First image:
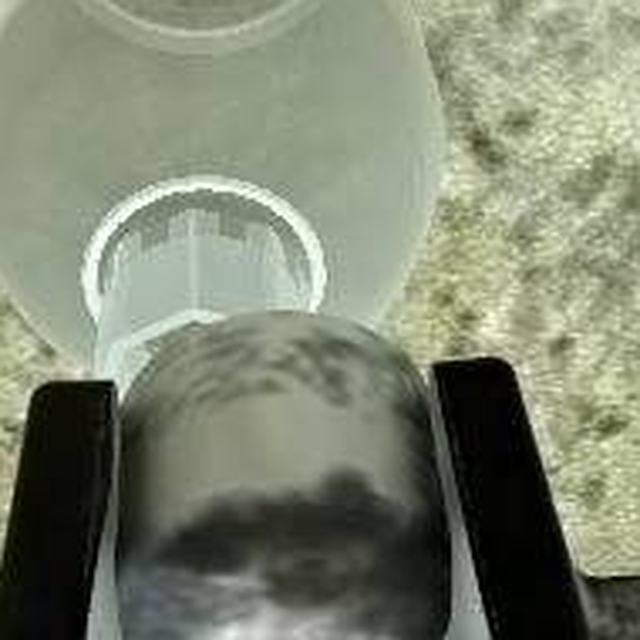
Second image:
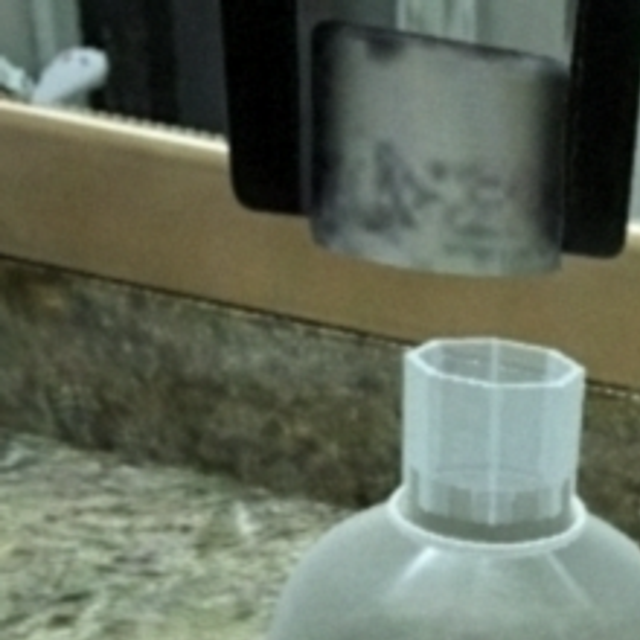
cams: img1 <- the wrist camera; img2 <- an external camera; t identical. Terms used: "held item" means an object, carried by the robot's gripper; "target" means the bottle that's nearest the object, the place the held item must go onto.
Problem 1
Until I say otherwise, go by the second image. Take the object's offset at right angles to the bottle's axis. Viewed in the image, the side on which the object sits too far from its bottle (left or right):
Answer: Left
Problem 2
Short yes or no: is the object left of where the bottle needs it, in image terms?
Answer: Yes
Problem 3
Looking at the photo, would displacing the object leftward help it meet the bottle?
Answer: No
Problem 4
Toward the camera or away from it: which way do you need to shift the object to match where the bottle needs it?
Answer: Away
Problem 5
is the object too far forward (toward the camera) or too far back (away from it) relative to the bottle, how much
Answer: too far forward, 7 mm
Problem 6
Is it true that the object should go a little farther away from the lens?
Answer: Yes
